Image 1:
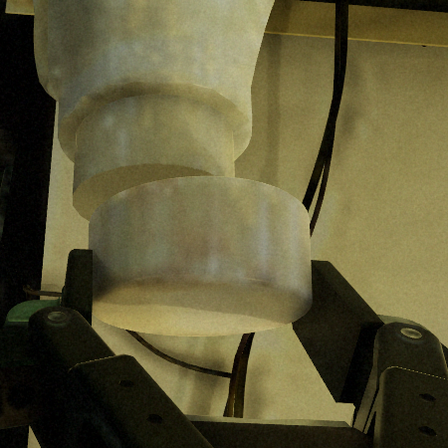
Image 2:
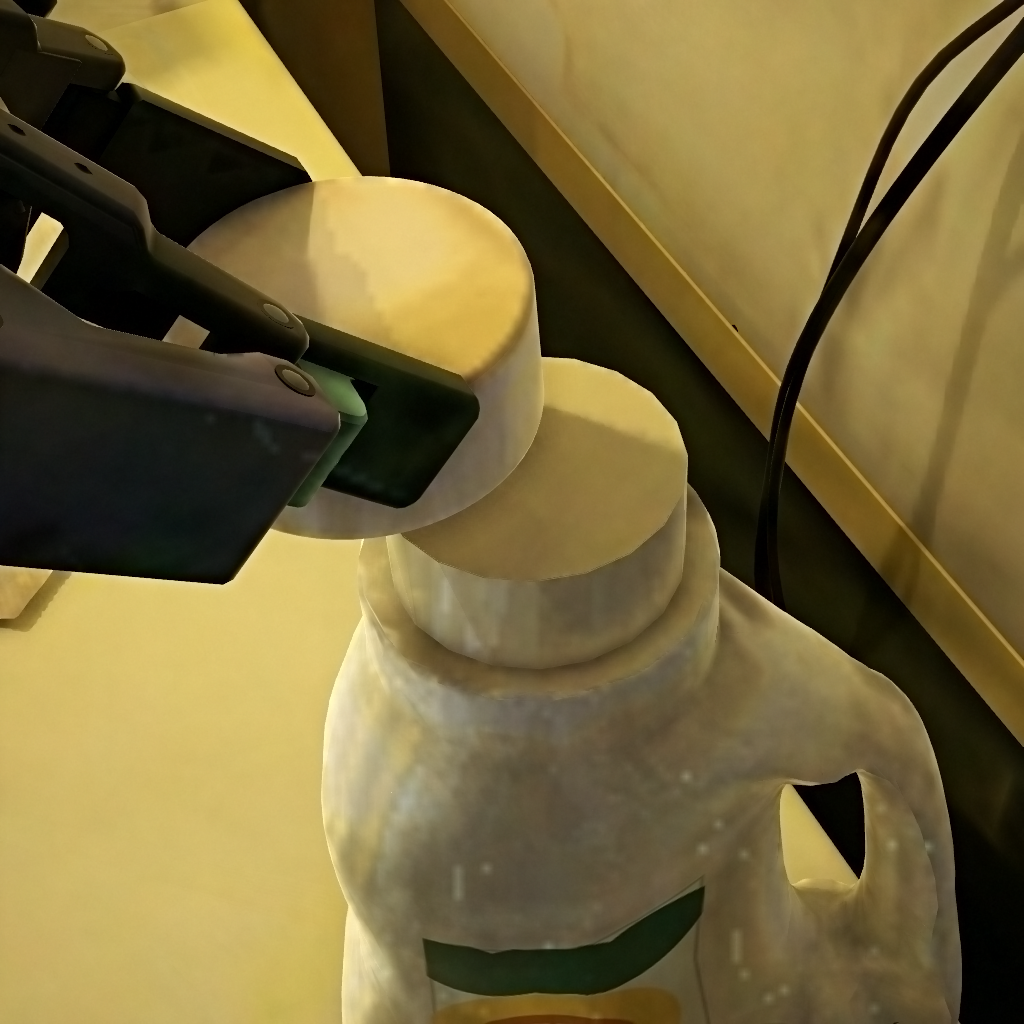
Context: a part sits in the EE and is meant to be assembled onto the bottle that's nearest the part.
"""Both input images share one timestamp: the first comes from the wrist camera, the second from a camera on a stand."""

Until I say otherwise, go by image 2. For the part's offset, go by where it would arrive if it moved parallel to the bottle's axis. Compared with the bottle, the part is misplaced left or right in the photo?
Left
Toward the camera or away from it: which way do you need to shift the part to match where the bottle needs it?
Away
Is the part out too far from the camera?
No
